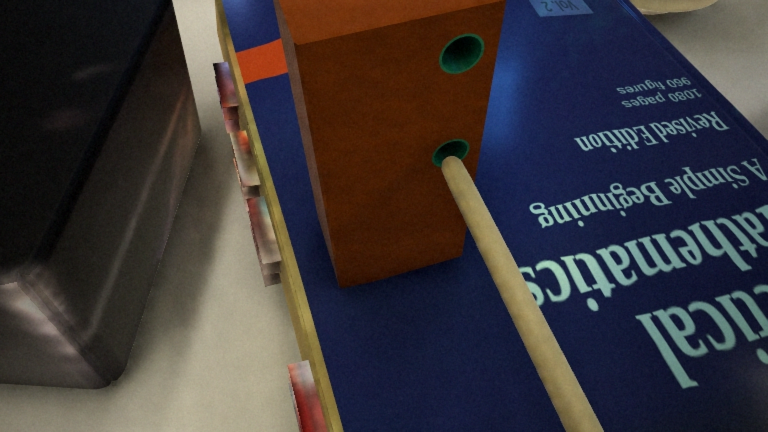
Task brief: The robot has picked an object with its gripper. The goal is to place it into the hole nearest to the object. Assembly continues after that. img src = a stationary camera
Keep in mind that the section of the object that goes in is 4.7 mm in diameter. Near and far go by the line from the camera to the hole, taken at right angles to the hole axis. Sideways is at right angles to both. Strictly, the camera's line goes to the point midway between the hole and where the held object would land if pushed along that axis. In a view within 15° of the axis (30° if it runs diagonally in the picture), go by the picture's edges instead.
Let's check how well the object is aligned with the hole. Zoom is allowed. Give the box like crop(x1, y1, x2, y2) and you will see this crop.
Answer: crop(360, 130, 520, 290)
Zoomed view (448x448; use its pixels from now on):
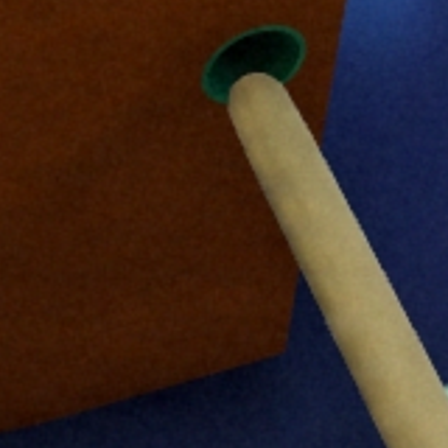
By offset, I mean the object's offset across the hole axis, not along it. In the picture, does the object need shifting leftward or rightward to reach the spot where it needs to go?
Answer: It needs shifting rightward.
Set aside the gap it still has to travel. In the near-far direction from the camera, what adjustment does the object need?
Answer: Move it farther from the camera.
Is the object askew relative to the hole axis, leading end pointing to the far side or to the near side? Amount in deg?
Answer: far side, 1°
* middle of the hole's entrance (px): [253, 65]
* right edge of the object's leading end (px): [277, 74]
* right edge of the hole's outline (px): [298, 42]
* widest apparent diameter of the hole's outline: 100 px
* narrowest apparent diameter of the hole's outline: 58 px
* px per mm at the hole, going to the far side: 7.9
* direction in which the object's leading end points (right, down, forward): [-0.29, -0.77, 0.57]
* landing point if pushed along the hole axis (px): [229, 46]
